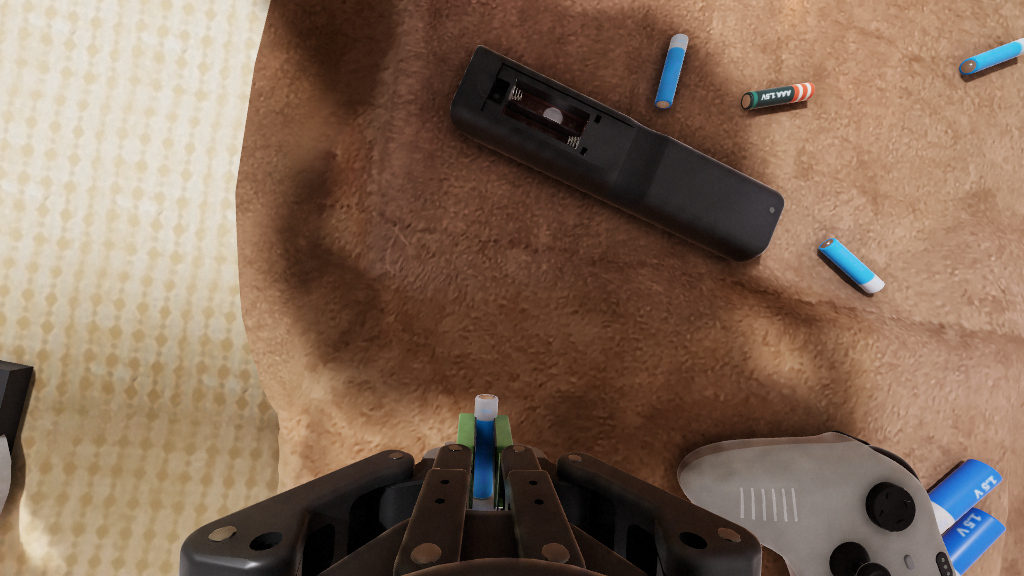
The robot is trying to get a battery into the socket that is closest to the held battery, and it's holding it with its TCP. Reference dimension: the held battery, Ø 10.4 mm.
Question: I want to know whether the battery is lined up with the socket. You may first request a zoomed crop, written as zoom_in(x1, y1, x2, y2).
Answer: zoom_in(410, 390, 540, 520)
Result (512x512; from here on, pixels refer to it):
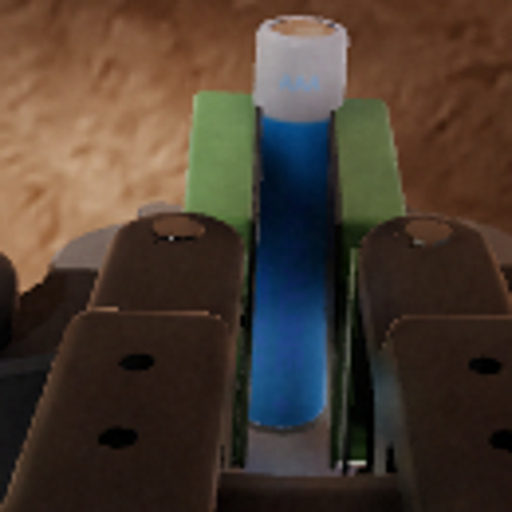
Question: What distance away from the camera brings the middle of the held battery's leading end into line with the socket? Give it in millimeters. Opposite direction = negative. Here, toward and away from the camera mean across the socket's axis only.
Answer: +3.1
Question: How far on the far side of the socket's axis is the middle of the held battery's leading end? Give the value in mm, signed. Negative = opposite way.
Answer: -3.1
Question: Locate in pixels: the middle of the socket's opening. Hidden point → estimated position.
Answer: (280,408)
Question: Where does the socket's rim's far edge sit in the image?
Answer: (282,383)
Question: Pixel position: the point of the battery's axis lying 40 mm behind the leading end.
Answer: (300,64)
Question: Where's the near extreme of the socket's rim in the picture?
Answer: (278,435)
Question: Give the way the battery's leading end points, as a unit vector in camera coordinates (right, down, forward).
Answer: [-0.06, 1.00, -0.02]
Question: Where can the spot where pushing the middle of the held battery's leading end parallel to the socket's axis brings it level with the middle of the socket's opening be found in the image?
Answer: (279,423)
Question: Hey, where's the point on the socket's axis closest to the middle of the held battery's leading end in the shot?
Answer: (281,400)
